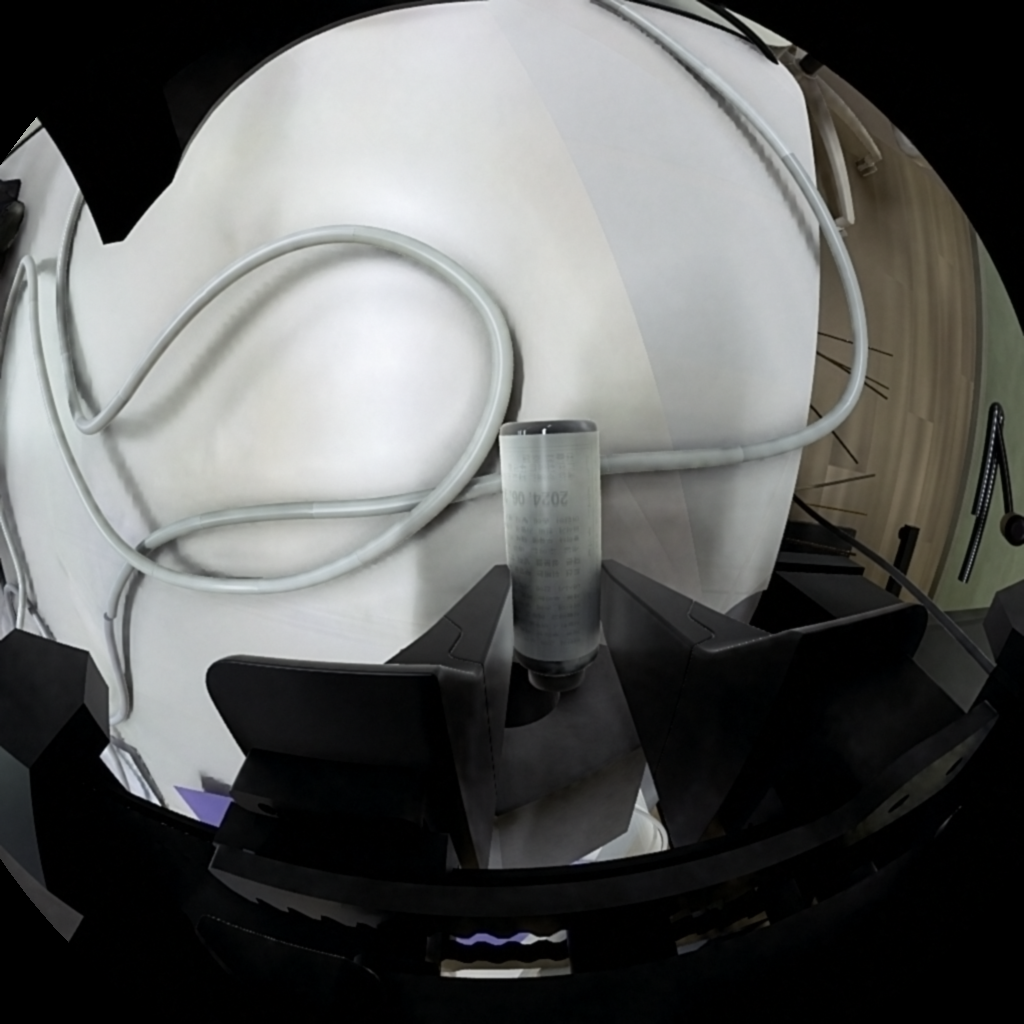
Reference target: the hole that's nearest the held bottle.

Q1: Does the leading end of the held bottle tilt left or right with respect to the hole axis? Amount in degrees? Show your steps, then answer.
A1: Leading end at (556, 675)
50 mm back along its center line: (552, 502)
If it were straight, that would be at (559, 505)
The difference has a component of 7.1 px left
At about 4.11 px/mm, that's 7.1 / 4.11 = 1.7 mm
Its tail end leans asin(1.7 / 50) = 2° that way, so its leading end points right
Answer: Right, 2°
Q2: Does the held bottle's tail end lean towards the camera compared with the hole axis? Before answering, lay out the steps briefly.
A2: Leading end at (556, 675)
50 mm back along its center line: (552, 502)
If it were straight, that would be at (559, 505)
The difference has a component of 3.1 px away from the camera
At about 1.04 px/mm, that's 3.1 / 1.04 = 3.0 mm
Its tail end leans asin(3.0 / 50) = 3° that way, so its leading end points towards the camera
Answer: No
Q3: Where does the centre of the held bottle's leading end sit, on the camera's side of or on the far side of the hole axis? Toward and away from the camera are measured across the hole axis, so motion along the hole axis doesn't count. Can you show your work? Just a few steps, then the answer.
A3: Leading end at (556, 675), hole at (506, 692)
Gap along the axis ≈ 2.2 mm
Pushed straight in, it lands at (556, 681)
Its miss has a component of 9.8 px away from the camera
Scale that way ≈ 2.16 px/mm
Offset = 9.8 / 2.16 = 4.5 mm
Answer: Far side
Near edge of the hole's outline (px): (503, 728)
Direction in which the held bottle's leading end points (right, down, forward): [0.06, 0.98, 0.20]
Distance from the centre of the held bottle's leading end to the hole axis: 14.8 mm
